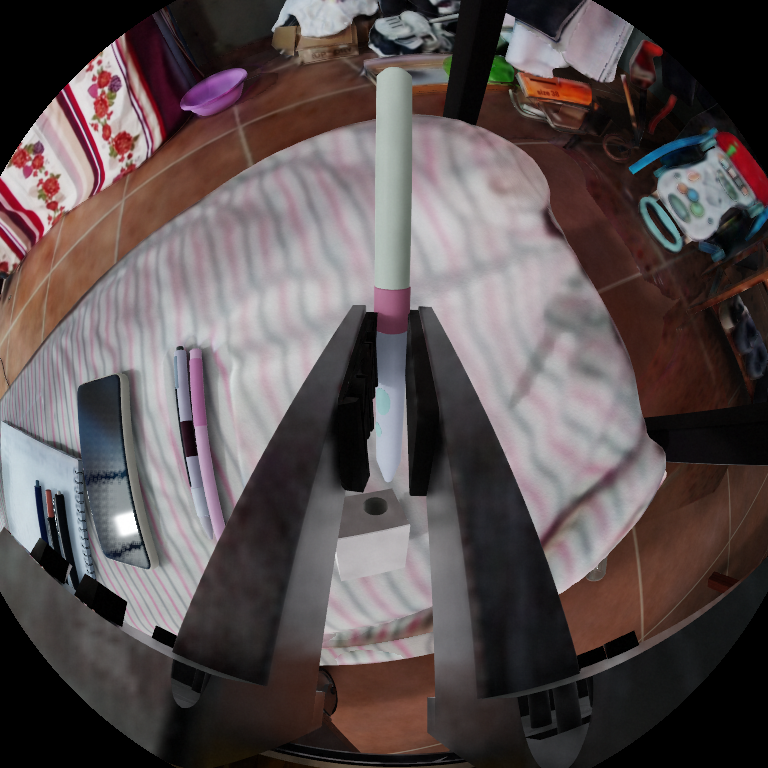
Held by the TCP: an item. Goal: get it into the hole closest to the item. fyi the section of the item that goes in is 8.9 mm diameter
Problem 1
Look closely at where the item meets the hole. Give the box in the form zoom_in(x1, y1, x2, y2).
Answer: zoom_in(300, 390, 470, 560)
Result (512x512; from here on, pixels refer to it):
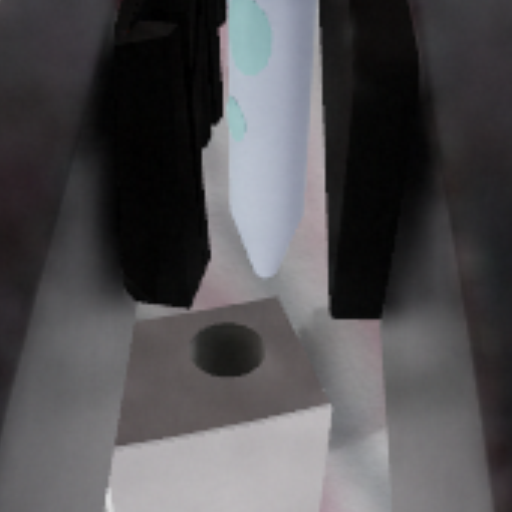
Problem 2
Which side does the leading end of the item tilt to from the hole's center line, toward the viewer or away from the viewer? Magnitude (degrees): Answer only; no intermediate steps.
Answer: away, 9 degrees
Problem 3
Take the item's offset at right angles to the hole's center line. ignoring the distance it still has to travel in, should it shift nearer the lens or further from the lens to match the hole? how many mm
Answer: further from the lens, 6.1 mm
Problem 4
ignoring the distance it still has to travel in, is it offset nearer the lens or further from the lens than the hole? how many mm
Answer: nearer the lens, 6.1 mm
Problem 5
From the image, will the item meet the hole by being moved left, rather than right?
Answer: Yes
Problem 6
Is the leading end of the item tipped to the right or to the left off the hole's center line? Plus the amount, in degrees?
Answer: right, 1 degree
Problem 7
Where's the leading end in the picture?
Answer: (265, 269)
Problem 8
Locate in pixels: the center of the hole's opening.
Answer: (227, 349)
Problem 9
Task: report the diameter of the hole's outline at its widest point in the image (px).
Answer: 77 px
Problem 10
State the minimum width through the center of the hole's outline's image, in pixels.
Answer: 54 px
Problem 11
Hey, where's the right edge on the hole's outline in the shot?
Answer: (266, 350)
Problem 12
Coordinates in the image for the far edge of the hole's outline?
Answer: (228, 322)
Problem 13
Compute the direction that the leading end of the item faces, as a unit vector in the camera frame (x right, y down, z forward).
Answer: [-0.01, 0.85, 0.53]
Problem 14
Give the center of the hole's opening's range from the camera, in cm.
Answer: 13.9 cm
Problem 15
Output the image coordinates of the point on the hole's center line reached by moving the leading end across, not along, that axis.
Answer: (228, 238)
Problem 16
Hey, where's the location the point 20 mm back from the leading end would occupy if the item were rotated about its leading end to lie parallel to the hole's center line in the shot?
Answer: (270, 142)
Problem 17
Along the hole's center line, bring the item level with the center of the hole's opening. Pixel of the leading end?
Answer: (261, 379)
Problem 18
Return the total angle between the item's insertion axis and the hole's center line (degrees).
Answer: 9 degrees
